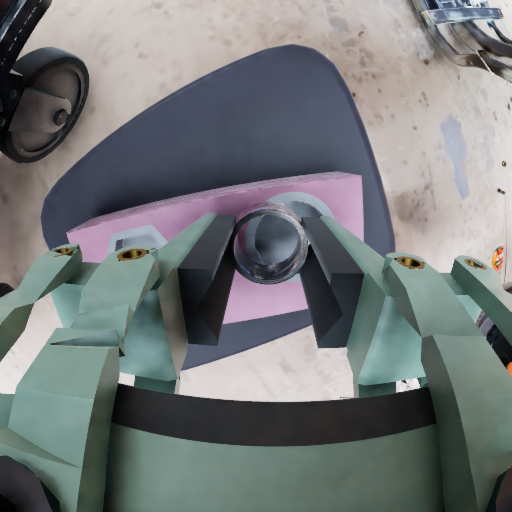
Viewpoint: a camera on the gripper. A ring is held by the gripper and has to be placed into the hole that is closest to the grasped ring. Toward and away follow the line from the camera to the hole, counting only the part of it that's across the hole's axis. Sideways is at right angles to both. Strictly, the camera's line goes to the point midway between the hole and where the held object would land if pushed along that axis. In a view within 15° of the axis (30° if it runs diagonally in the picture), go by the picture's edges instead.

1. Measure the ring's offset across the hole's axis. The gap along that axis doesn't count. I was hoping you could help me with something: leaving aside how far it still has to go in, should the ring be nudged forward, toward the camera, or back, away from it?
back
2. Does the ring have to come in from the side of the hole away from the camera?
No
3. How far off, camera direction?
8.3 mm too close to the camera.
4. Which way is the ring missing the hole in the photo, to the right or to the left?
It's missing it to the left.
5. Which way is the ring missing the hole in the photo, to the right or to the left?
It's missing it to the left.
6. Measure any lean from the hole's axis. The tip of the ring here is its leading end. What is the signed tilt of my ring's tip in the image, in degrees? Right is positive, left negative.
6.5°
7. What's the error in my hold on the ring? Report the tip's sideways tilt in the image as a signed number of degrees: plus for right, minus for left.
6.5°
